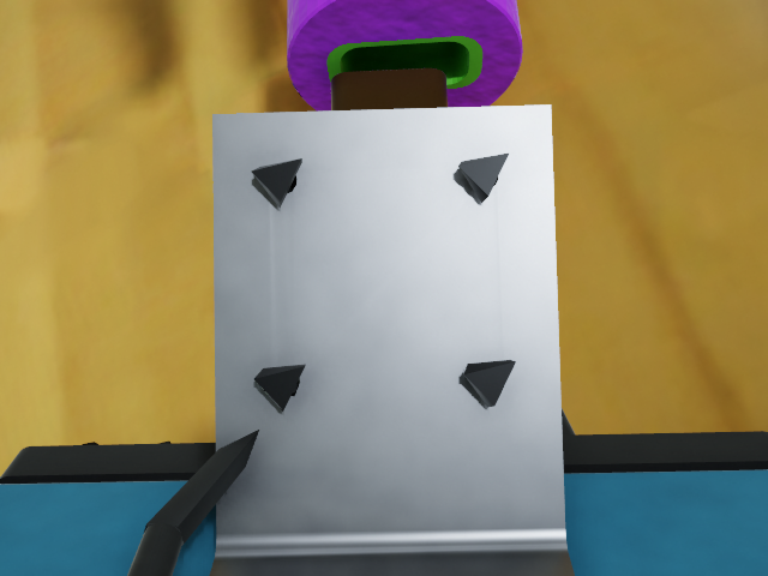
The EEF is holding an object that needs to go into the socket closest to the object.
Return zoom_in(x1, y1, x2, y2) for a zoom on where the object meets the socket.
zoom_in(190, 0, 490, 300)
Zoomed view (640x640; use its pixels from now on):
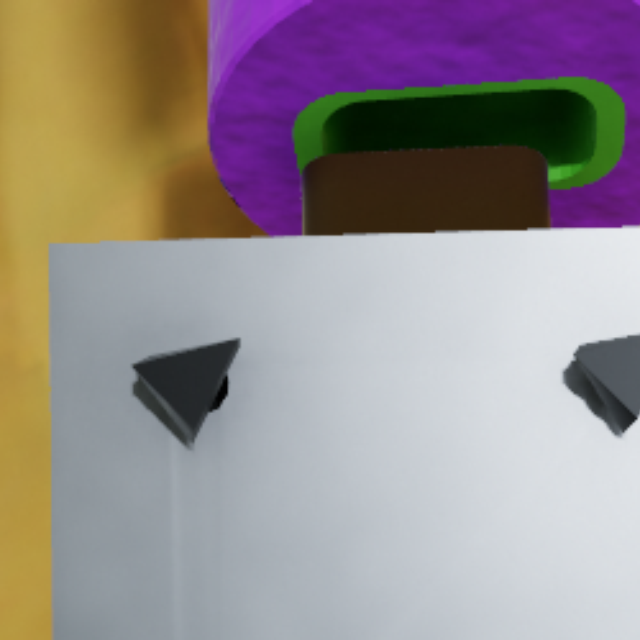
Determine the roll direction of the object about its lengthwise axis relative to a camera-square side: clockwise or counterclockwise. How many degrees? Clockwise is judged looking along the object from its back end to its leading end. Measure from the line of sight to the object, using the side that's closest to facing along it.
Counterclockwise, 1.5°
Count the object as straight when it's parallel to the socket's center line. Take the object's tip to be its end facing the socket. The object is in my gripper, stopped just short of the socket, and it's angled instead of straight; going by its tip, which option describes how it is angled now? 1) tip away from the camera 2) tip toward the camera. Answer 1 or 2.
2
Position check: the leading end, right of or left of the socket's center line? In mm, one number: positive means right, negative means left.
-3.6
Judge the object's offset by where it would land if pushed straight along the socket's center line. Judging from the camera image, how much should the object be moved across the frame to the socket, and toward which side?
3.6 mm toward the right
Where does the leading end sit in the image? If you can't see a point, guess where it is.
(425, 178)
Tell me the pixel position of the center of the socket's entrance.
(459, 142)
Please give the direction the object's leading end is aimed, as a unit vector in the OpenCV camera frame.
[-0.02, -0.95, 0.30]
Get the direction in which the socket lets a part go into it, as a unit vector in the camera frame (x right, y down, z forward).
[-0.04, -0.90, 0.43]
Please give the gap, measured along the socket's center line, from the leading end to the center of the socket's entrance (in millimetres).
3.2 mm
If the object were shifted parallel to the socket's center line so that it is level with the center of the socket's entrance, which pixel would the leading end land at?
(423, 152)
